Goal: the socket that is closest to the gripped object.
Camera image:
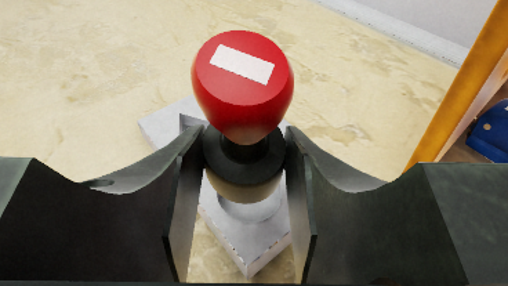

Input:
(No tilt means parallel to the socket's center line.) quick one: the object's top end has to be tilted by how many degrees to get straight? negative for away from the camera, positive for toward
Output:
-11°
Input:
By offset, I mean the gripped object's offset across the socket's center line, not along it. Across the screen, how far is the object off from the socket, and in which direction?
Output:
2.2 mm to the left
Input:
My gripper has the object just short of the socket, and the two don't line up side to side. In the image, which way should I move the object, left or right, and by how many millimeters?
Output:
Right, 2.2 mm
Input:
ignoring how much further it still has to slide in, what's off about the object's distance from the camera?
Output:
it's too close
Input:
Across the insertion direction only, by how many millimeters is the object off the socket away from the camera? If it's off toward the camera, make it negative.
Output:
-9.9 mm
